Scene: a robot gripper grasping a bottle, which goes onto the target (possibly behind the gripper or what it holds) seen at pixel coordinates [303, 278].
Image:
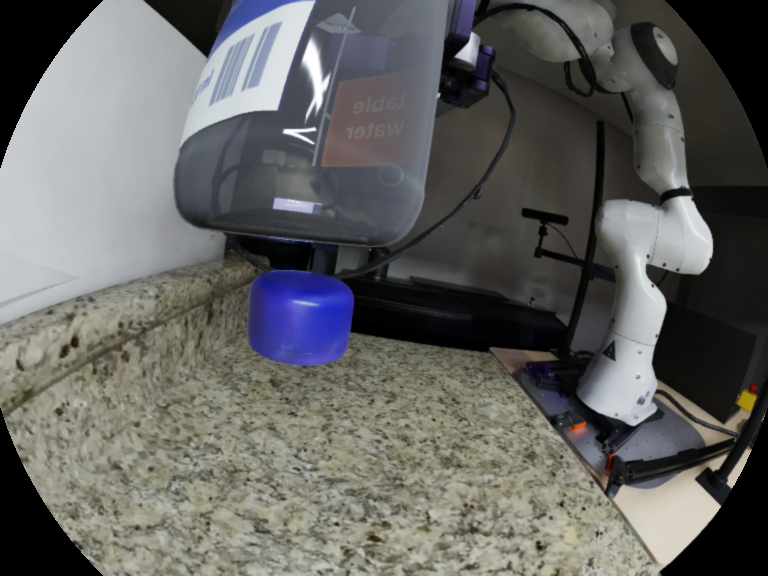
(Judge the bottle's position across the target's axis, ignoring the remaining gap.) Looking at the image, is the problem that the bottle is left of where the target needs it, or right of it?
It's left of it.
